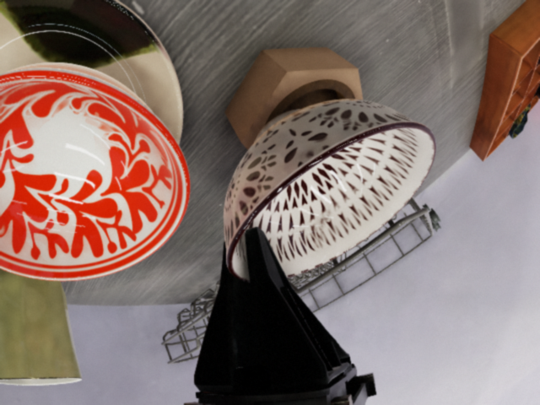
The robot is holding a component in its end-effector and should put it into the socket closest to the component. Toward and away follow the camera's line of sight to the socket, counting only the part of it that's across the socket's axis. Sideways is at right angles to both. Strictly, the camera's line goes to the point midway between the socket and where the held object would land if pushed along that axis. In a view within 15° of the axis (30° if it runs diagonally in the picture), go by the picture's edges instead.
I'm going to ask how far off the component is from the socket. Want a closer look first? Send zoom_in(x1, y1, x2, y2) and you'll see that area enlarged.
zoom_in(200, 60, 440, 300)
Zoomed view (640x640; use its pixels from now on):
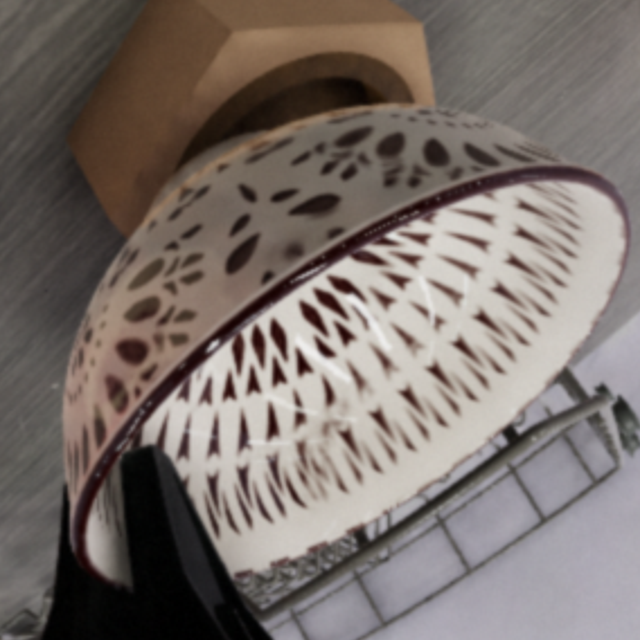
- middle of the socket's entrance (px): (300, 179)
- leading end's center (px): (237, 217)
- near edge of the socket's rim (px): (250, 109)
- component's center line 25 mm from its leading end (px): (293, 294)
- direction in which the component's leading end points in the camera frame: [-0.40, -0.76, 0.52]
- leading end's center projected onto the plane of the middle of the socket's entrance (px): (234, 213)
